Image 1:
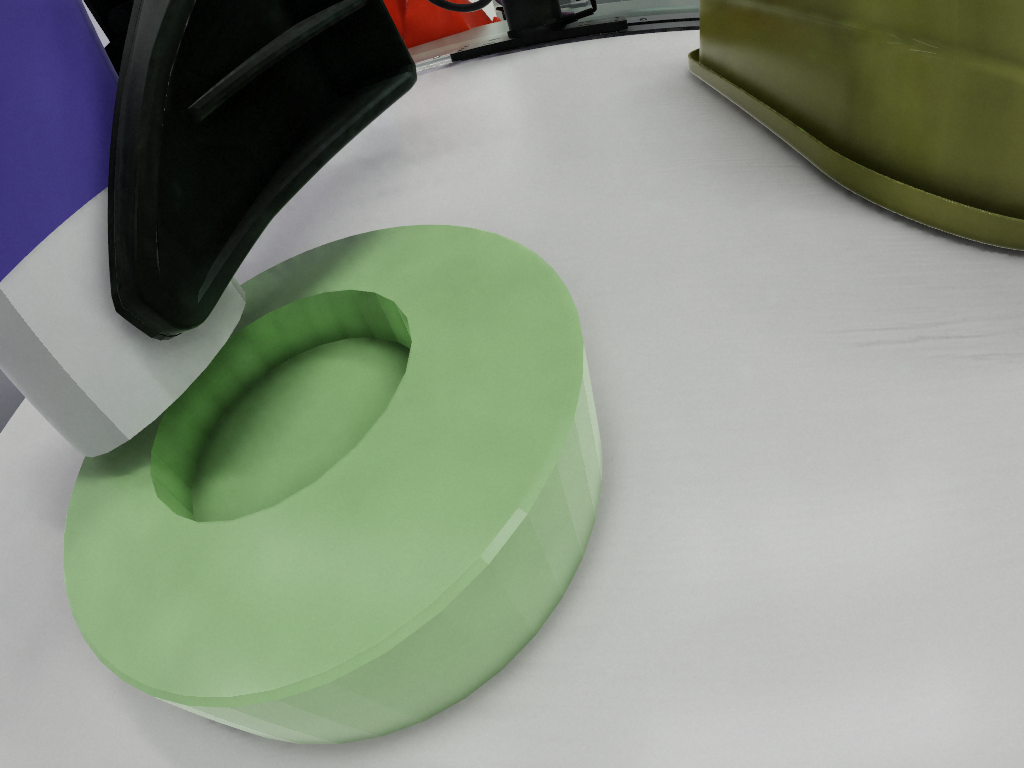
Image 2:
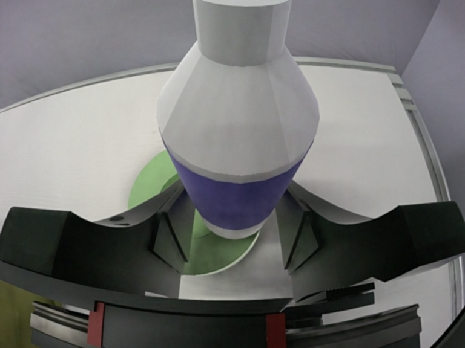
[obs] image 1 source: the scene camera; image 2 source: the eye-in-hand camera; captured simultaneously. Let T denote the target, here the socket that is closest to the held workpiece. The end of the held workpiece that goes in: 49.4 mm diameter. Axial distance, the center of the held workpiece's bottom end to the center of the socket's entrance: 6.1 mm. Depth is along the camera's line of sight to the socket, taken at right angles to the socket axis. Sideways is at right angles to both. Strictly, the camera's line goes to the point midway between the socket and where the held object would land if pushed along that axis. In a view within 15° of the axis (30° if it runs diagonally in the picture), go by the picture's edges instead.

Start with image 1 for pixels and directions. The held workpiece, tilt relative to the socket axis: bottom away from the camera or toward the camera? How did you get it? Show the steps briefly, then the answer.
If it were straight, the held workpiece would be seen about 70° from end-on
It's seen about 74° from end-on
Its back end leans 74 - 70 = 4° away from the camera, so its bottom points toward the camera
So: toward
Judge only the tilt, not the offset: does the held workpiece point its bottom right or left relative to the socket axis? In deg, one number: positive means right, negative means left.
2
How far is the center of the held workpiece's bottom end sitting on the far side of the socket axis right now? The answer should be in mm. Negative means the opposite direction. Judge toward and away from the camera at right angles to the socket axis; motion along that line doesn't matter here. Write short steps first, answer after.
Image 1: bottom at [154, 363], socket at [267, 386]
Image 2: bottom at [234, 203], socket at [191, 202]
Let g be the gap along the axis, d the offset away from image 1's camera, and s the offset to the right in image 1
s ≈ -14.8 mm
In image 1 it looks 19.0 mm out along the axis: 0.87 g + 0.5 d + 0.05 s = 19.0
In image 2 it looks -19.1 mm out along the axis: 0.38 g - 0.88 d - 0.28 s = -19.1
Solving: g = 6.0 mm, d = 29.0 mm
So: 29.0
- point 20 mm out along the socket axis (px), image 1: [206, 296]
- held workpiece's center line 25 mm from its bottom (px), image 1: [83, 271]
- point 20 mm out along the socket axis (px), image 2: [184, 192]
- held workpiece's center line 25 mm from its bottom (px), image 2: [234, 191]
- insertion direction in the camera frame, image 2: [0.07, 0.41, 0.91]
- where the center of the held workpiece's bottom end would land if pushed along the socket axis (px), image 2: [234, 206]
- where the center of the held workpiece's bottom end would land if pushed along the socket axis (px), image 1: [170, 384]
